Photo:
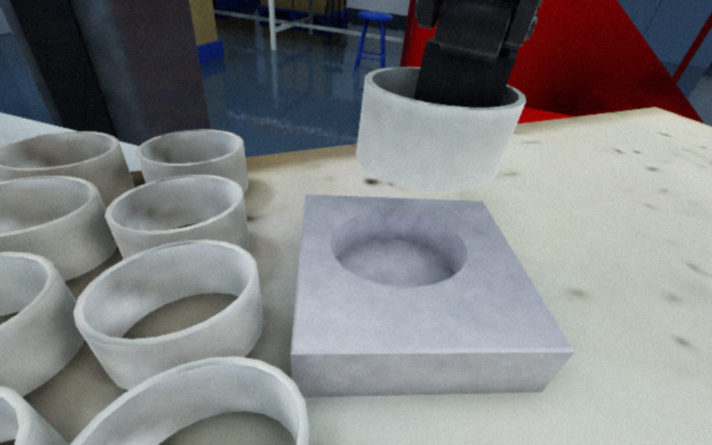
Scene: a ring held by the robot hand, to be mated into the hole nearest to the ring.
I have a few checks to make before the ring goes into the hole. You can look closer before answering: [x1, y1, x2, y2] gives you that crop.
[190, 0, 550, 360]
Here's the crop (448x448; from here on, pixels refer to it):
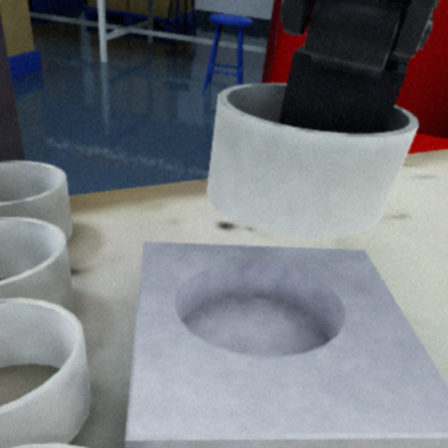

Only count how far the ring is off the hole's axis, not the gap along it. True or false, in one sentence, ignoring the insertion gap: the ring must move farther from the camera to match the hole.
False, it must not move farther from the camera.

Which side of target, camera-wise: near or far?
Far.
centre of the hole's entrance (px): [261, 303]
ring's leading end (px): [294, 200]
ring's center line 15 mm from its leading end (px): [314, 123]
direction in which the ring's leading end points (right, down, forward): [-0.10, 0.79, 0.61]
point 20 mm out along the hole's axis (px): [279, 220]
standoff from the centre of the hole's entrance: 20.4 mm
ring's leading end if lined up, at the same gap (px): [279, 218]
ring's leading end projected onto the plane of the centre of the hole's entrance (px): [275, 282]
